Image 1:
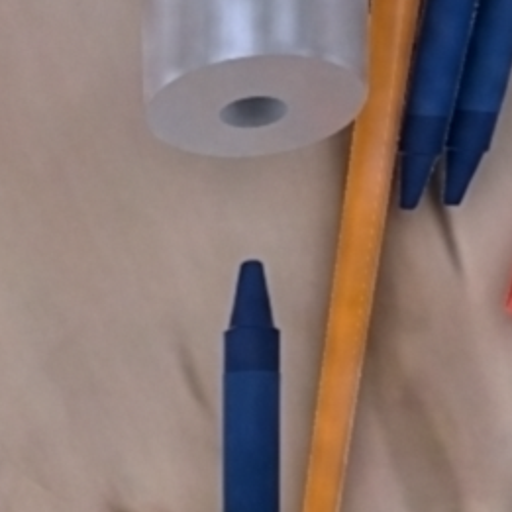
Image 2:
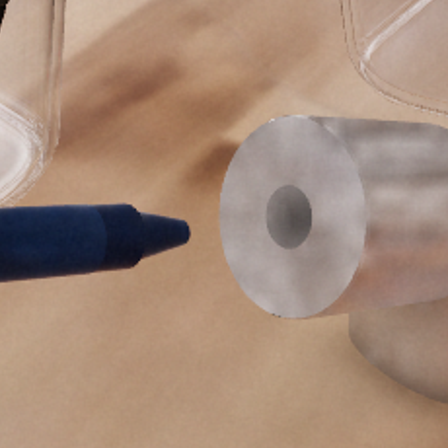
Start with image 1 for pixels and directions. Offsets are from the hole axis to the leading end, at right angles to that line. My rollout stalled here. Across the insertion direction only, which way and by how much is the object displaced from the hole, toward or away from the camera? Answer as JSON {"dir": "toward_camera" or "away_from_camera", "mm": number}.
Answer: {"dir": "away_from_camera", "mm": 1.6}
